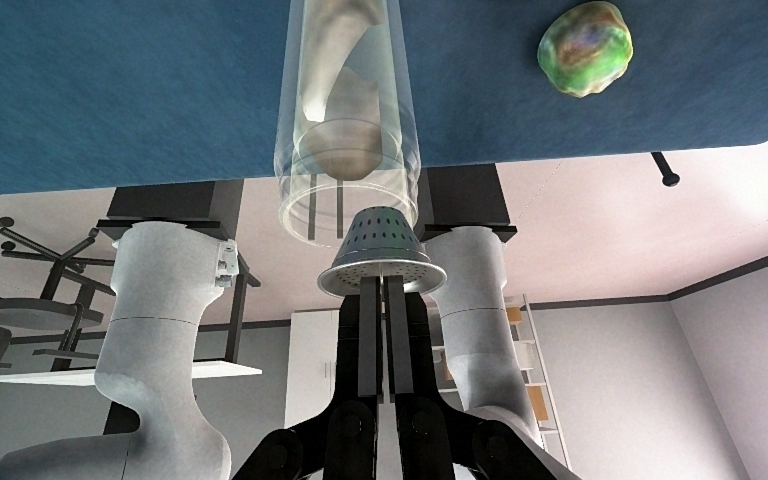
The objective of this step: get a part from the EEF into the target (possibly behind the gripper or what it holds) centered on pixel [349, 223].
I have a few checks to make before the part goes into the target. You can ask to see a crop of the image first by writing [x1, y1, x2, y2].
[170, 20, 530, 380]
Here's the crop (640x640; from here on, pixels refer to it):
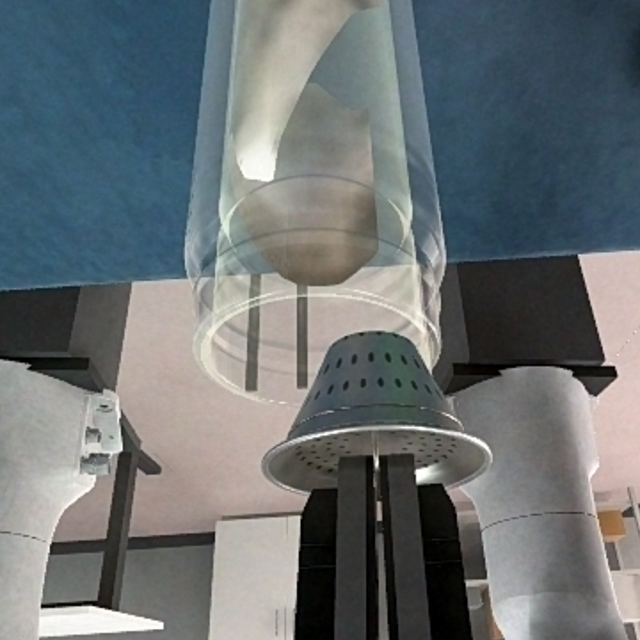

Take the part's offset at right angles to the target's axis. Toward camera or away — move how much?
3 mm away from the camera.

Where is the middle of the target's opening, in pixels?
(319, 361)

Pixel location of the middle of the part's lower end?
(372, 354)

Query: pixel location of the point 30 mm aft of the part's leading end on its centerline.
(377, 484)

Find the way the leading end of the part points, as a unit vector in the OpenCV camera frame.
[-0.05, -0.90, 0.44]

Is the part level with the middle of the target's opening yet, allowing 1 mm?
yes

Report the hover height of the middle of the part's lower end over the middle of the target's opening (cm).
0.0 cm

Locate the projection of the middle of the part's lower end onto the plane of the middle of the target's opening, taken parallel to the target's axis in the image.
(371, 352)

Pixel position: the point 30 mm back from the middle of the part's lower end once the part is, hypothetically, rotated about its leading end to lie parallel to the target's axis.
(380, 484)

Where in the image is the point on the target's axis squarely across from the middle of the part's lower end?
(319, 362)
